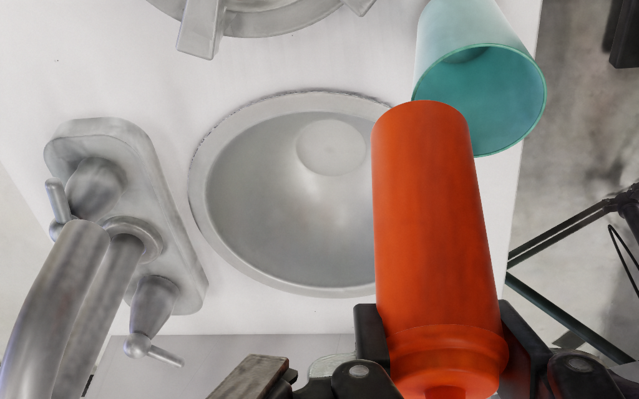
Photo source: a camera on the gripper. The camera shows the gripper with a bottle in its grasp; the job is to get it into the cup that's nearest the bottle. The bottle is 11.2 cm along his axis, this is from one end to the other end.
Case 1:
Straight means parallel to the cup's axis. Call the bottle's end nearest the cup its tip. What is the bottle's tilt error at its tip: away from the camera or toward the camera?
The tip is off by 10° toward the camera.
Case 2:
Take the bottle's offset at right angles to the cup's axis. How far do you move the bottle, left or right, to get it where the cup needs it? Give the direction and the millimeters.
22.0 mm right
